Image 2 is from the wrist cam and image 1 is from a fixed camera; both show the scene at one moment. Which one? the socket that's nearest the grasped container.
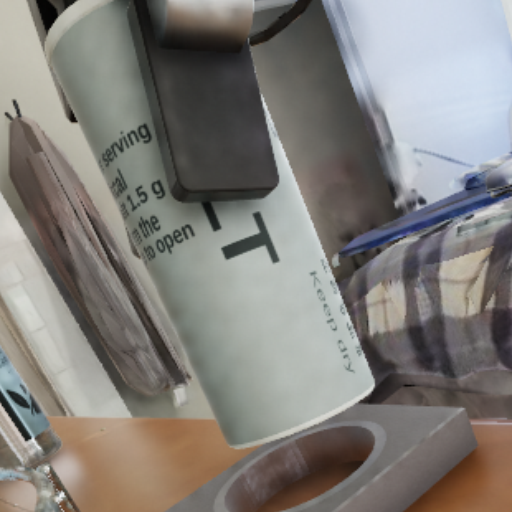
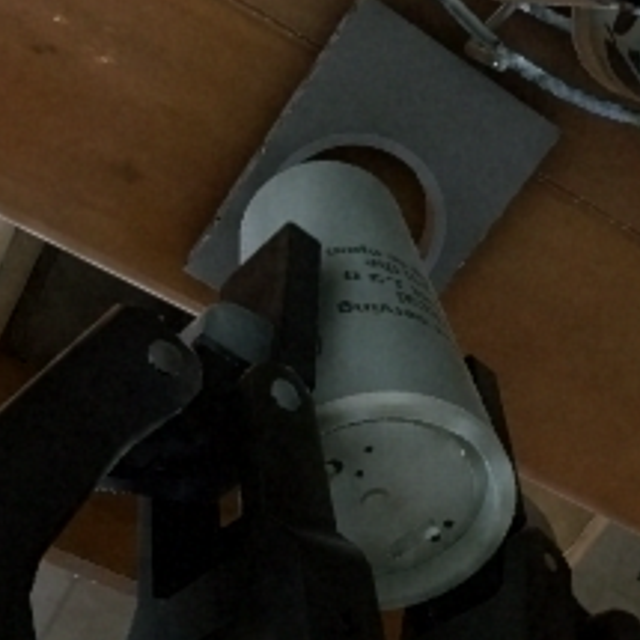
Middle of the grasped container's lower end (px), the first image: (302, 416)
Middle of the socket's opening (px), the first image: (299, 467)
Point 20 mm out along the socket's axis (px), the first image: (268, 404)
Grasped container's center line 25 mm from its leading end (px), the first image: (263, 324)
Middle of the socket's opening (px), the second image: (352, 226)
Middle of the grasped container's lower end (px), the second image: (321, 234)
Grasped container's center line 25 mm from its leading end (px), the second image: (332, 283)
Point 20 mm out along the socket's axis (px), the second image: (359, 249)
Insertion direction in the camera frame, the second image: [-0.04, -0.30, 0.95]
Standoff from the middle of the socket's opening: 15 mm
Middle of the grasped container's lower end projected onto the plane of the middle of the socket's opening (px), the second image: (318, 217)
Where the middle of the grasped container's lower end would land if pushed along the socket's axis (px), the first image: (325, 464)
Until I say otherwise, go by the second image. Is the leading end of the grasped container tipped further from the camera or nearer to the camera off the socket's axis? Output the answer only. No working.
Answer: Nearer
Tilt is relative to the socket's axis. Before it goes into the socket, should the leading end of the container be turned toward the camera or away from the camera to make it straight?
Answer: away
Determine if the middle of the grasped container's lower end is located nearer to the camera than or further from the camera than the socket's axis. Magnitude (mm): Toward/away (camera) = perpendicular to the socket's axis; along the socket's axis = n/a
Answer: Nearer, 5 mm
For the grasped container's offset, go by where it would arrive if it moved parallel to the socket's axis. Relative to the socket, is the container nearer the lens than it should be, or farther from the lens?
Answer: Nearer
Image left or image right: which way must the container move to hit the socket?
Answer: Image right
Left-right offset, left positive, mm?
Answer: 8 mm
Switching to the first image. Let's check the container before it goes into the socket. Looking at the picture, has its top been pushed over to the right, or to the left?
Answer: Right
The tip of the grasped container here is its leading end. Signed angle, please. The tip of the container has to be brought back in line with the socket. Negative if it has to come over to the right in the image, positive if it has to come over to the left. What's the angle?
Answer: -2.1°
